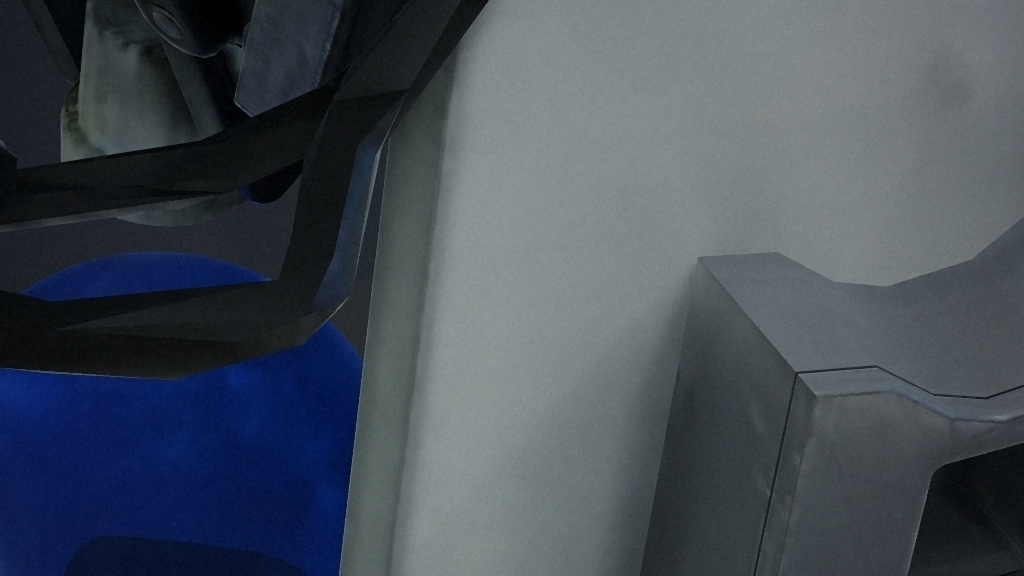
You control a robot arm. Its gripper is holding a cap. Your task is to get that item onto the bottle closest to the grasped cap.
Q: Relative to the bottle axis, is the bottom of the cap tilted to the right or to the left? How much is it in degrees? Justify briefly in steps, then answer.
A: Bottom at [163, 160]
10 mm back along its center line: [165, 97]
If it were straight, that would be at [168, 94]
The difference has a component of 2.2 px to the left
At about 8.23 px/mm, that's 2.2 / 8.23 = 0.3 mm
Its top leans asin(0.3 / 10) = 2° that way, so its bottom points to the right
Final answer: 2° right

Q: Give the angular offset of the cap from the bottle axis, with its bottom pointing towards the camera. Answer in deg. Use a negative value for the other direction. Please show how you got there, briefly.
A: Bottom at [163, 160]
10 mm back along its center line: [165, 97]
If it were straight, that would be at [168, 94]
The difference has a component of 3.5 px nearer to the camera
At about 4.76 px/mm, that's 3.5 / 4.76 = 0.7 mm
Its top leans asin(0.7 / 10) = 4° that way, so its bottom points further from the camera
Final answer: -4

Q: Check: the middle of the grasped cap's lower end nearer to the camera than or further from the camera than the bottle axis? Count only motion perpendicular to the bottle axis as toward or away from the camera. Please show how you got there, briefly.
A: Bottom at [163, 160], bottle at [166, 285]
Gap along the axis ≈ 22.0 mm
Pushed straight on, it lands at [155, 298]
Its miss has a component of 14.6 px nearer to the camera
Scale that way ≈ 4.87 px/mm
Offset = 14.6 / 4.87 = 3.0 mm
Final answer: nearer

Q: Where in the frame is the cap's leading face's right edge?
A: [266, 164]

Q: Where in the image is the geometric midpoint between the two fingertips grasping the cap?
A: [218, 87]

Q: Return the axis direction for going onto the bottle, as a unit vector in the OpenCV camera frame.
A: [-0.11, 0.78, 0.61]

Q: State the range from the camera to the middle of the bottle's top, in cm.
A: 47.7 cm
